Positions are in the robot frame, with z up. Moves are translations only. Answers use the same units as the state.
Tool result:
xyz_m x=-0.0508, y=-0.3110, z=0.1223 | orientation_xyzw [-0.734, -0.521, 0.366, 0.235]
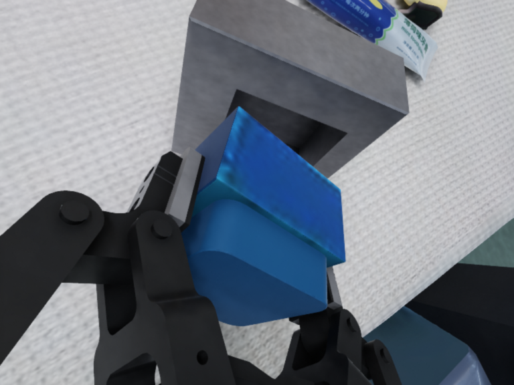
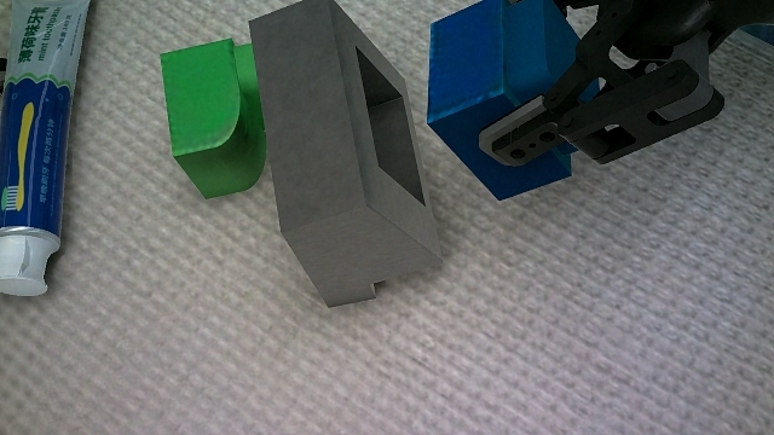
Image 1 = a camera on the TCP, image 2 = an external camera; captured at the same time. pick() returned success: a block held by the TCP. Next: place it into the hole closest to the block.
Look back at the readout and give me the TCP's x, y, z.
x=-0.0508, y=-0.3110, z=0.1223

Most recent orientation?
[-0.734, -0.521, 0.366, 0.235]
